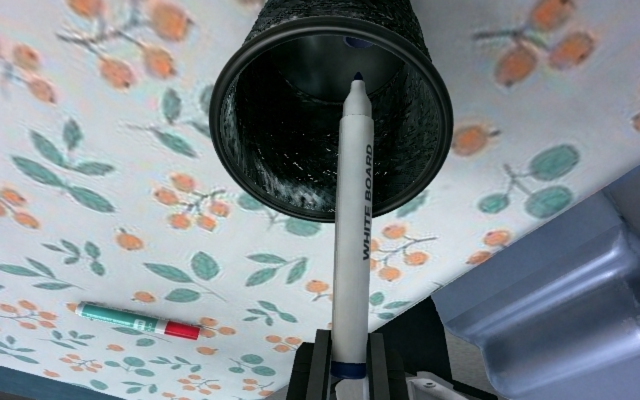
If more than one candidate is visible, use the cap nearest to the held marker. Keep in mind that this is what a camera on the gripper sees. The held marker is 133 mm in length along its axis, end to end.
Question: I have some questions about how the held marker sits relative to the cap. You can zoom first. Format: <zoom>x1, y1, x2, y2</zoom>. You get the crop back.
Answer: <zoom>280, 0, 440, 160</zoom>
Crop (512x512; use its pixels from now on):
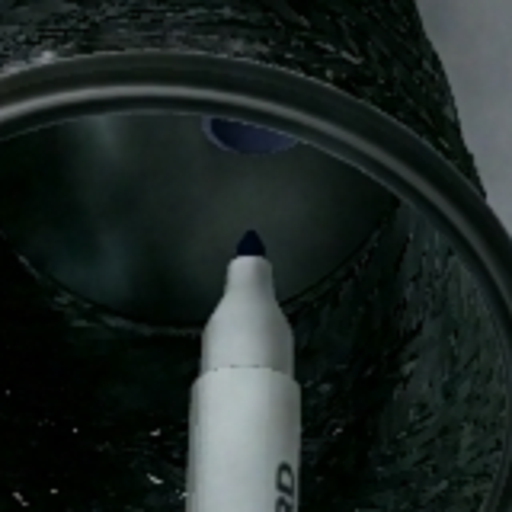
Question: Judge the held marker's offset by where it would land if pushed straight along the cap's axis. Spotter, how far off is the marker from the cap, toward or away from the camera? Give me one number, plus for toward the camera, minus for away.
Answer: -2.8 mm
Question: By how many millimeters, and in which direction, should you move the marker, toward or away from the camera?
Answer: 2.8 mm toward the camera
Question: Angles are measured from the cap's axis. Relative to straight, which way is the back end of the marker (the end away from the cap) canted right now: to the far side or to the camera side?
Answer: Camera side
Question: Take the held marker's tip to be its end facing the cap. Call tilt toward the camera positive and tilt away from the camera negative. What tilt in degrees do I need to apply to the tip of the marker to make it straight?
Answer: +3°
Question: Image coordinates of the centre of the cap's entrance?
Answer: [255, 123]
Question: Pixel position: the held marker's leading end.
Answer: [251, 232]
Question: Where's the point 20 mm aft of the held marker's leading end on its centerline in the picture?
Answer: [246, 353]
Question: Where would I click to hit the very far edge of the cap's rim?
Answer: [254, 151]
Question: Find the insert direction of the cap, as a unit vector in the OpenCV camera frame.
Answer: [0.05, -0.97, 0.23]
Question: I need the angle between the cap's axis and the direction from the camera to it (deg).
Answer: 54
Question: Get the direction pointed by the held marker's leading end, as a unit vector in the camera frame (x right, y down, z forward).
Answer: [0.06, -0.96, 0.28]
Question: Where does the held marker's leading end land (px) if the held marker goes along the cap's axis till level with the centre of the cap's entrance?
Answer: [254, 135]
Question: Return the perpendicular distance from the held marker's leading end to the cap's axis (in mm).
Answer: 2.8
